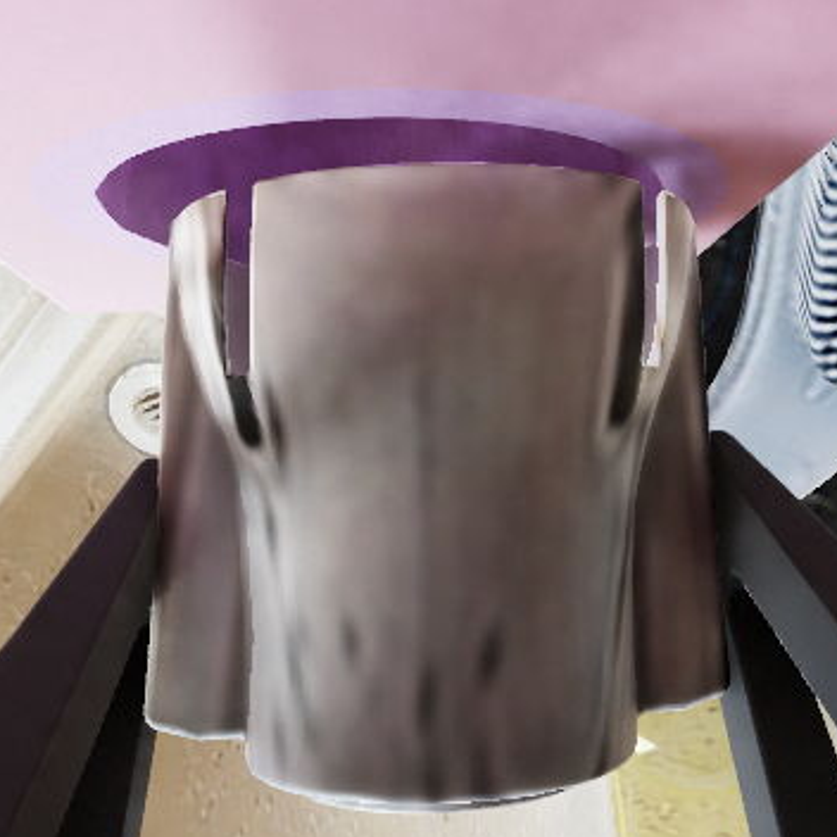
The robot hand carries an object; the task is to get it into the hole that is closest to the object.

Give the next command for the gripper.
Move the object 0.59 cm left and 0.29 cm to the near side. Then push it straight in.
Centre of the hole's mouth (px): (386, 213)
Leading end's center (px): (434, 230)
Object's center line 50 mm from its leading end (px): (451, 692)
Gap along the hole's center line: 0.15 cm
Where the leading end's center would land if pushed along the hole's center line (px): (434, 219)
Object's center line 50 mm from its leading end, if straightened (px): (441, 693)
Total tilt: 2 deg
